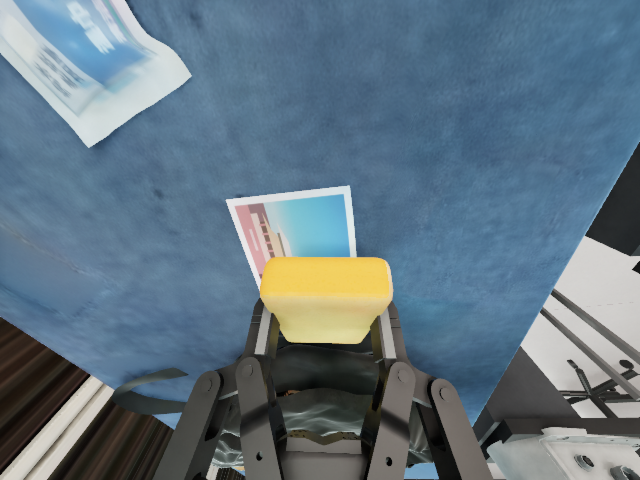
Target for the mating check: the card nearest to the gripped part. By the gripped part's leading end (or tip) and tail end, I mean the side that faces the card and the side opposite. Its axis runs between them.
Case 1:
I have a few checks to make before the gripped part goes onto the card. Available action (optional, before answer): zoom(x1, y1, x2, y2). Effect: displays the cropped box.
zoom(150, 70, 490, 410)
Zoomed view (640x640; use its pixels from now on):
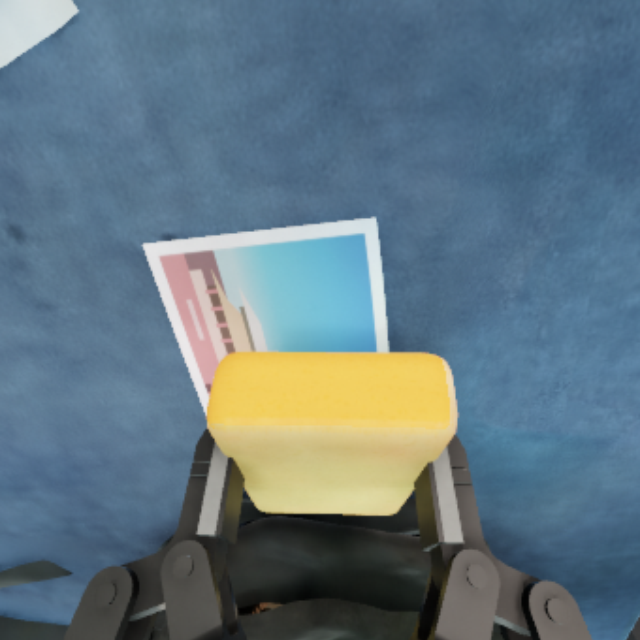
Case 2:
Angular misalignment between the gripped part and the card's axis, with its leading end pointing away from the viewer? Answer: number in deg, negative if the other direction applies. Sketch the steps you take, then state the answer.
Leading end at (329, 417)
20 mm back along its center line: (328, 467)
If it were straight, that would be at (328, 457)
The difference has a component of 12.5 px away from the viewer
At about 1.77 px/mm, that's 12.5 / 1.77 = 7.1 mm
Its tail end leans asin(7.1 / 20) = 21° that way, so its leading end points toward the viewer
Answer: -21
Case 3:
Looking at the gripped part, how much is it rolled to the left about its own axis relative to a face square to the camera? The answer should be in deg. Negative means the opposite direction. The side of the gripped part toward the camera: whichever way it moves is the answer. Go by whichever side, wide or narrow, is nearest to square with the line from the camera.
-1
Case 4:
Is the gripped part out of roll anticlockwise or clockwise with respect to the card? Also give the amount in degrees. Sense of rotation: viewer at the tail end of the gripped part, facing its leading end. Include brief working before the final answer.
Across its leading end, its midline runs from (250, 415) to (408, 418)
Matched to the card, that would run from (252, 419) to (409, 414)
So it's rolled about 7° clockwise
Answer: Clockwise, 7°
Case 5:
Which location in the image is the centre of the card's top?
(288, 373)
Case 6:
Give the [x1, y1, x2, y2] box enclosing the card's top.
[143, 221, 391, 469]
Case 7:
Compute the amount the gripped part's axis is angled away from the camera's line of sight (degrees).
67°
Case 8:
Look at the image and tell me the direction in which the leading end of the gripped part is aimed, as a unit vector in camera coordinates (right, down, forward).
[0.02, -0.79, 0.61]
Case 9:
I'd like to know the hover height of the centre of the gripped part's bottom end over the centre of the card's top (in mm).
26.6 mm
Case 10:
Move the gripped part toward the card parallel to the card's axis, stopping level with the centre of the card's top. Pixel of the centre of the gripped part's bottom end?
(330, 375)
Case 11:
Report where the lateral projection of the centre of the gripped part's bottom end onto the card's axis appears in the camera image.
(282, 414)
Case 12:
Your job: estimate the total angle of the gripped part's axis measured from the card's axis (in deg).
21°
